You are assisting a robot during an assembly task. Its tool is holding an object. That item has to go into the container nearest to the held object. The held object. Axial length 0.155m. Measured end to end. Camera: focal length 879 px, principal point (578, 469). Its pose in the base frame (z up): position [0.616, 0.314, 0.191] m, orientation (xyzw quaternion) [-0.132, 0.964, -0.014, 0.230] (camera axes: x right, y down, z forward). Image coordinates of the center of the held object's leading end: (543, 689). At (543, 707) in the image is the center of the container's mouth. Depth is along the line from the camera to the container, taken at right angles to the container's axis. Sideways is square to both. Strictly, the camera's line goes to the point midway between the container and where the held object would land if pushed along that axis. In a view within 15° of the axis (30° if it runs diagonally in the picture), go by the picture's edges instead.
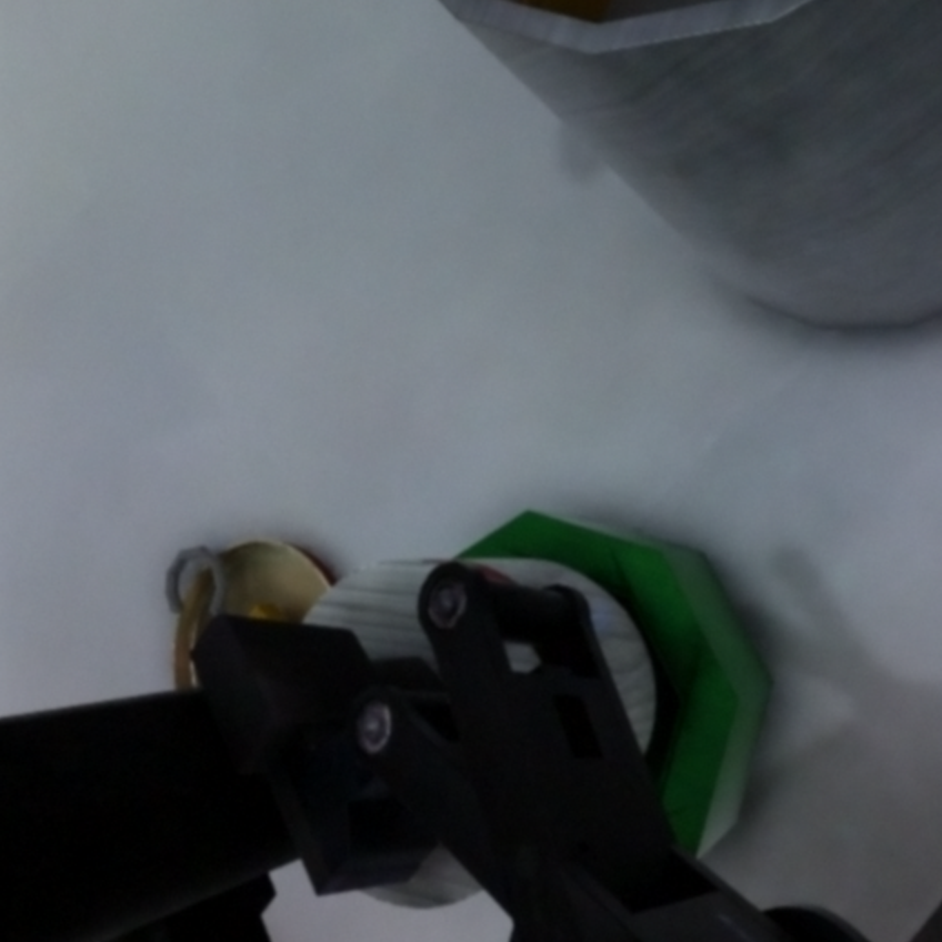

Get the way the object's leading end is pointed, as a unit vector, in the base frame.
[0.00, 0.00, -1.00]
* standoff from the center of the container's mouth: 3.7 mm
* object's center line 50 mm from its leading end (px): (383, 734)
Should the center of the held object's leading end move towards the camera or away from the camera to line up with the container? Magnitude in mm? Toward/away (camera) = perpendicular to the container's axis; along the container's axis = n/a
away, 3.2 mm
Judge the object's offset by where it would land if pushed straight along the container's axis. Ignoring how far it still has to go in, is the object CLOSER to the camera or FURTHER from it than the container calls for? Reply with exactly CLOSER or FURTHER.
CLOSER
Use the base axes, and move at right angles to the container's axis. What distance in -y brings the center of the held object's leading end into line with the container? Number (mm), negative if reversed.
-4.7
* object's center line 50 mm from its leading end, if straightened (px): (384, 734)
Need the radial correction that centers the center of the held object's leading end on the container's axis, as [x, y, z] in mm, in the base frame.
[0.6, 4.7, 0.0]
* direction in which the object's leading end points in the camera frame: [0.44, 0.09, 0.89]
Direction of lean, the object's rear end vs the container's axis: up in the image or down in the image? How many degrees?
0°
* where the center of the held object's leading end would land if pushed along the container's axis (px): (551, 687)
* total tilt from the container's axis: 0°
